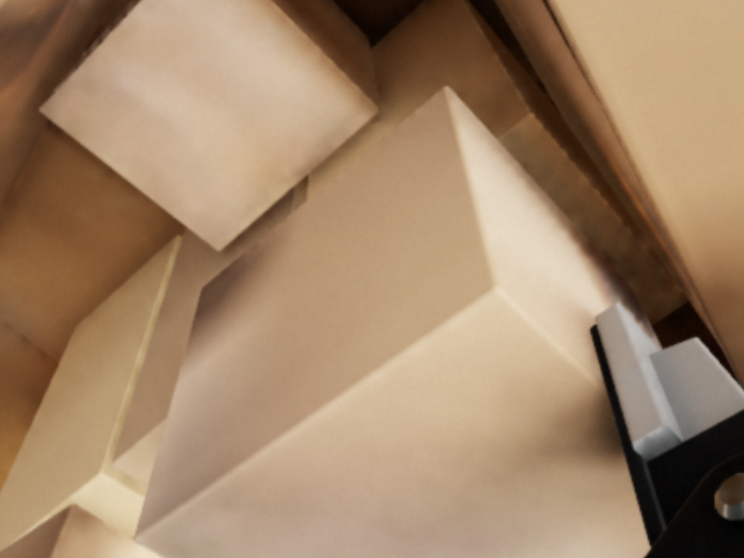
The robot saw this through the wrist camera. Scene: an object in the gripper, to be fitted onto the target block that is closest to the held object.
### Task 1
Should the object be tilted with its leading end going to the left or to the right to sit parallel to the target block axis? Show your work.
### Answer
Leading end at [420, 287]
50 mm back along its center line: [445, 506]
If it were straight, that would be at [457, 494]
The difference has a component of 15.0 px to the left
At about 7.24 px/mm, that's 15.0 / 7.24 = 2.1 mm
Its back end leans asin(2.1 / 50) = 2° that way, so its leading end points to the right
Answer: Left

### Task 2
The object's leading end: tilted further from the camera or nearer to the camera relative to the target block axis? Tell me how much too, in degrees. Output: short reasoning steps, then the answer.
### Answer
If it were straight, the object would be seen about 35° from end-on
It's seen about 37° from end-on
Its back end leans 37 - 35 = 2° further from the camera, so its leading end points nearer to the camera
Answer: Nearer, 2°

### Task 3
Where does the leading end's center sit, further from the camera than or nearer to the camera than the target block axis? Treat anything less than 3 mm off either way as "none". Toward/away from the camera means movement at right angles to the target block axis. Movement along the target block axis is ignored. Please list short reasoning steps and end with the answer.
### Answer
Leading end at [420, 287], target block at [498, 299]
Gap along the axis ≈ 2.0 mm
Pushed straight on, it lands at [419, 282]
Its miss has a component of 36.2 px nearer to the camera
Scale that way ≈ 4.12 px/mm
Offset = 36.2 / 4.12 = 8.8 mm
Answer: Nearer

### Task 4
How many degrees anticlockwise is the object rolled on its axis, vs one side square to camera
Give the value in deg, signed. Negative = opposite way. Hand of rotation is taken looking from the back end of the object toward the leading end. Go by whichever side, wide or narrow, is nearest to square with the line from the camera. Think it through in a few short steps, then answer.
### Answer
Across its leading end, its midline runs from [308, 368] to [548, 194]
Square to the camera, that would run from [264, 305] to [577, 269]
So it's rolled about 35° anticlockwise
Answer: 35

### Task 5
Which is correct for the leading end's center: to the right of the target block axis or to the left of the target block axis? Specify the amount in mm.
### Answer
Left, 14.3 mm

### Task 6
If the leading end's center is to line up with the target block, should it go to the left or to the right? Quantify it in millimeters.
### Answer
Right, 14.3 mm
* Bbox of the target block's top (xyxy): [300, 113, 687, 441]
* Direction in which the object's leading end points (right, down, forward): [-0.04, -0.56, 0.83]
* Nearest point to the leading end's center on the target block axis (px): [500, 305]
